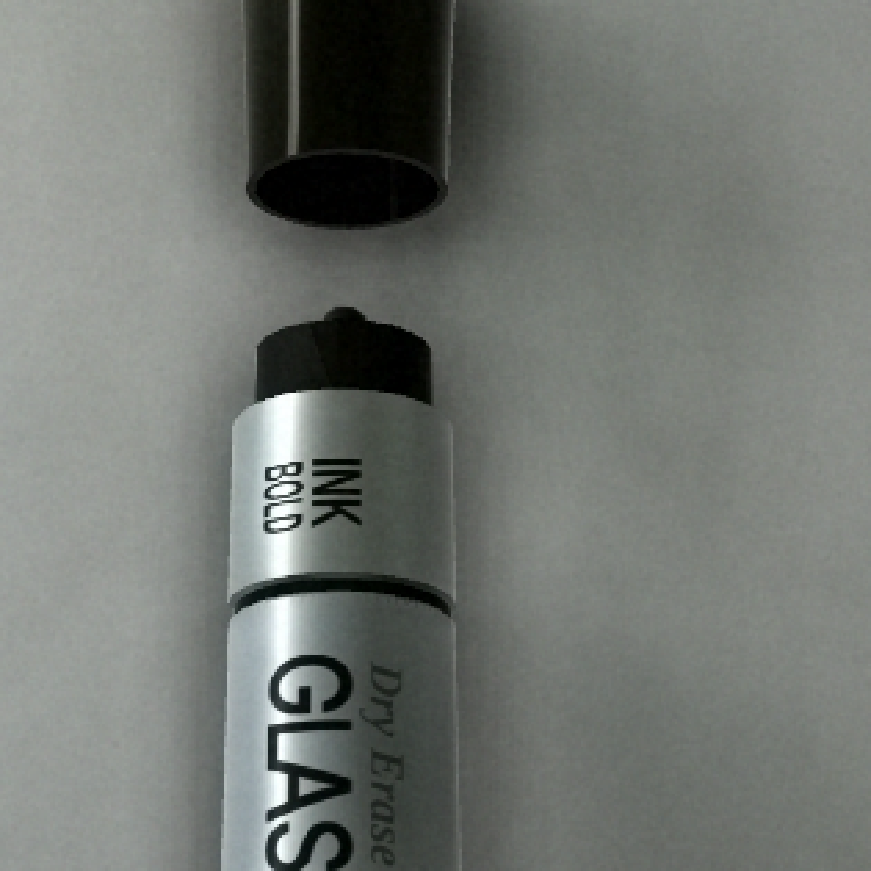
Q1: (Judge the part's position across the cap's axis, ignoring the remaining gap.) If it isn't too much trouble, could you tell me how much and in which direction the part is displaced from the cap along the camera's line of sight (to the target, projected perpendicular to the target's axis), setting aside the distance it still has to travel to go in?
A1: 4.8 mm toward the camera
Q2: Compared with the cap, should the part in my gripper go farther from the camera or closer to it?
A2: It should go farther from the camera.
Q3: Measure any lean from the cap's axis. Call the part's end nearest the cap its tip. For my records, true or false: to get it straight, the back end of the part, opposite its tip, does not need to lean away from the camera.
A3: False
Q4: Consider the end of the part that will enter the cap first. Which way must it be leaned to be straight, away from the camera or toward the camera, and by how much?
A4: Toward the camera, 3°
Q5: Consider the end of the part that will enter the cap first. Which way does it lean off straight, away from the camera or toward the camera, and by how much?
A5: Away from the camera, 3°
